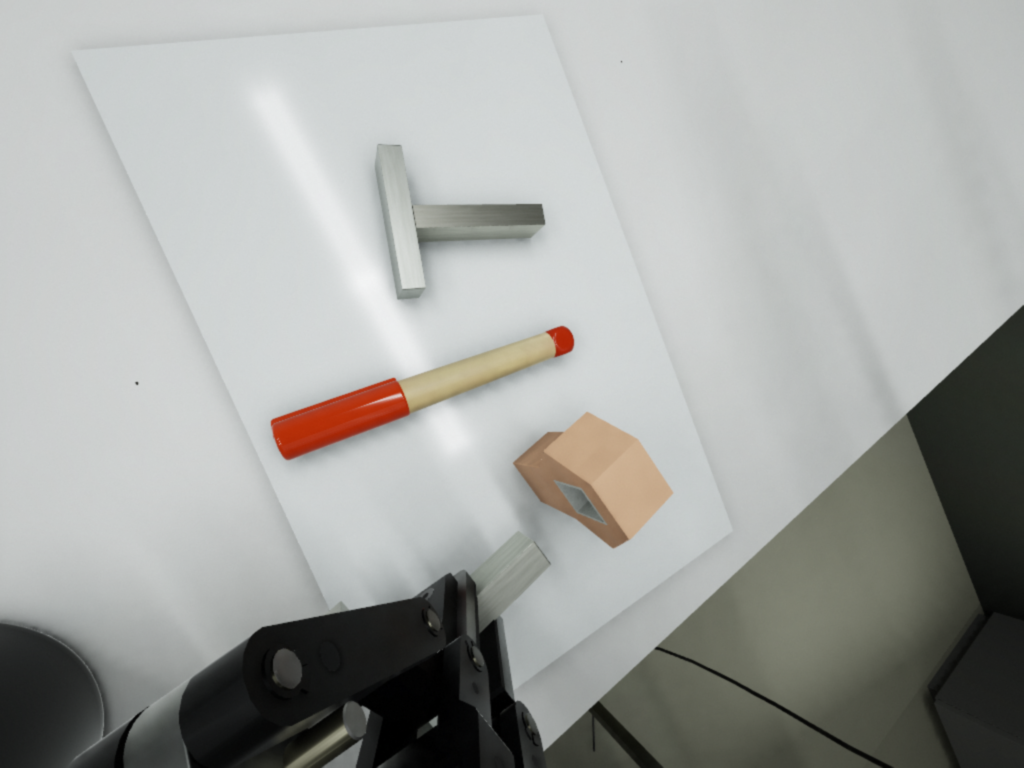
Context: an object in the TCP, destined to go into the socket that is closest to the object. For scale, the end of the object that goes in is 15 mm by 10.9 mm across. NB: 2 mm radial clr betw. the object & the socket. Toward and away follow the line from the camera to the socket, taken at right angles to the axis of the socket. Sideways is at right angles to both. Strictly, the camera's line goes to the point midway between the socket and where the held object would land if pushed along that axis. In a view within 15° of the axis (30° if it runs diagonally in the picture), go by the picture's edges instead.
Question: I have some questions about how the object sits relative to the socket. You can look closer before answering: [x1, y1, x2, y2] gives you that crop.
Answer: [440, 470, 610, 640]
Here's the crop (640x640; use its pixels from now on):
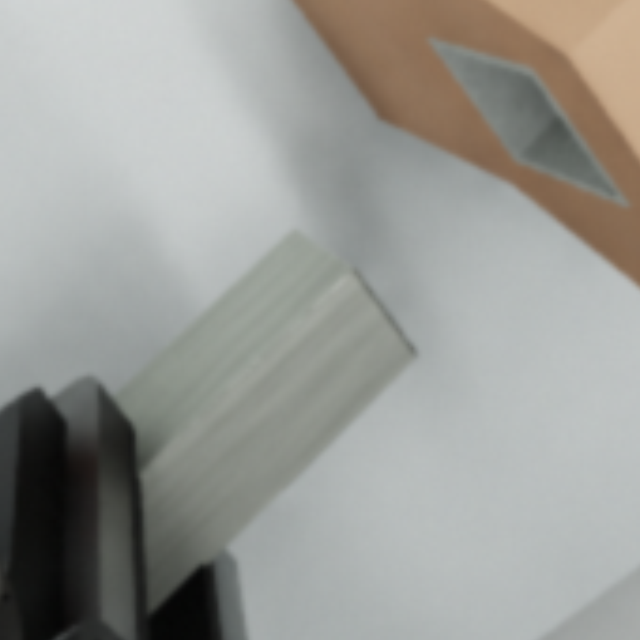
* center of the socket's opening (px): (523, 118)
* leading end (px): (355, 288)
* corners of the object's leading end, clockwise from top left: (294, 226), (355, 266), (420, 354), (354, 307)
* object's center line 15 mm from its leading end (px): (238, 400)
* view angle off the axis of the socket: 74 degrees
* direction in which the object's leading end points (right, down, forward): [0.75, -0.58, 0.32]
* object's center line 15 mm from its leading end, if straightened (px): (239, 401)
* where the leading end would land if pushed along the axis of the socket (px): (516, 129)

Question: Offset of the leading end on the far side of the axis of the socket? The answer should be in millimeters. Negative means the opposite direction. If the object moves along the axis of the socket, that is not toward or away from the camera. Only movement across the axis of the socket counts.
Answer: +4.7

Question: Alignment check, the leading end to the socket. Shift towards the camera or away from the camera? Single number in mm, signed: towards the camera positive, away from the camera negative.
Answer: +4.7
